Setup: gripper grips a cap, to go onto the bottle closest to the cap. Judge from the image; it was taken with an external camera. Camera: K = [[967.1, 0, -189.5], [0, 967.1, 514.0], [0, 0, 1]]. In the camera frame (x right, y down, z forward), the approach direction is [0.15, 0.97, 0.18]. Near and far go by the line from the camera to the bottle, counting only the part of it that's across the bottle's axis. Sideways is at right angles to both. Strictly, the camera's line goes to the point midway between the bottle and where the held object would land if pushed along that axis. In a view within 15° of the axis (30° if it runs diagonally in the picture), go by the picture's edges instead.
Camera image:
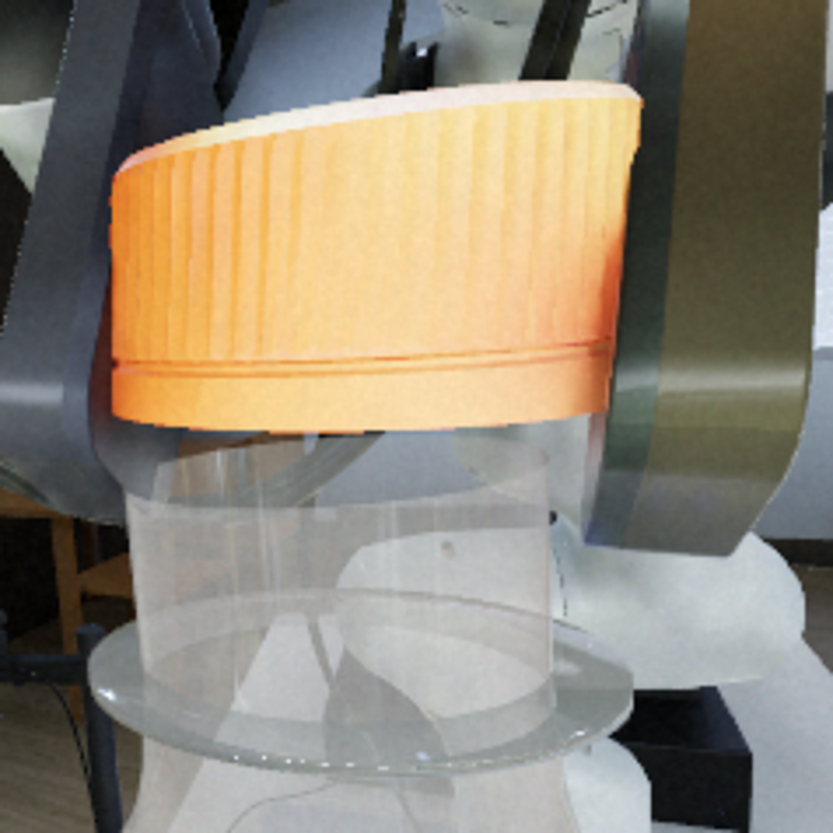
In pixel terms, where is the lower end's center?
(342, 400)
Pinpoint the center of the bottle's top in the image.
(328, 649)
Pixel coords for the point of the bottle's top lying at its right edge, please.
(629, 654)
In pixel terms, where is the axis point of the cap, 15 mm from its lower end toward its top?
(350, 163)
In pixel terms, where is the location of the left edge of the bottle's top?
(90, 645)
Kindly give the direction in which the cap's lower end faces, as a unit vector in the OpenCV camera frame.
[0.08, 0.98, 0.20]
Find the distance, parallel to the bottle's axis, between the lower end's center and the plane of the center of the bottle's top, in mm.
18 mm
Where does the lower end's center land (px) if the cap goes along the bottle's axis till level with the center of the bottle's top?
(355, 649)
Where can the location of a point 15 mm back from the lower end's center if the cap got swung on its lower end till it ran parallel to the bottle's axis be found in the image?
(330, 166)
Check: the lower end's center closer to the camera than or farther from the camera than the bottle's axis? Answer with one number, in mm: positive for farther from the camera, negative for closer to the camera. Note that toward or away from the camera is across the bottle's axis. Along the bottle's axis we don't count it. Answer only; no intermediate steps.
0
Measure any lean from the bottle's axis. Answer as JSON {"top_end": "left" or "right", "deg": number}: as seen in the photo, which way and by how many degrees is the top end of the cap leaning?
{"top_end": "right", "deg": 4.2}
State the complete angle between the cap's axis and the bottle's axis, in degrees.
4.3 degrees
